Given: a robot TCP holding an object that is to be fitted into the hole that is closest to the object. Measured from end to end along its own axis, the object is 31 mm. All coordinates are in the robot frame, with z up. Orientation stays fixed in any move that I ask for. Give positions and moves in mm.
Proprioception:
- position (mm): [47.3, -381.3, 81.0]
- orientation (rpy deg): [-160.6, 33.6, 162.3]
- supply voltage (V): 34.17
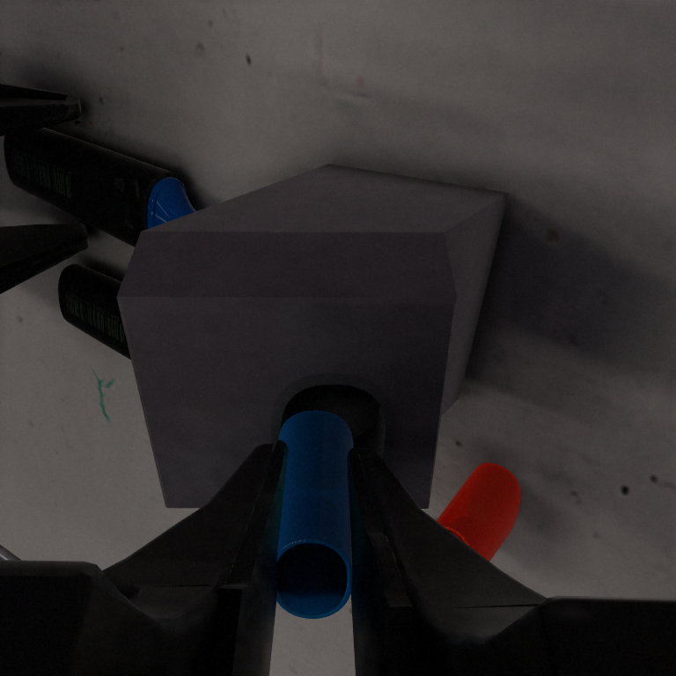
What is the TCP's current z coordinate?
81.0 mm
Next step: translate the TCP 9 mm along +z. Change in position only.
[0.0, 0.0, 9.0]
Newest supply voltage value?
34.17 V
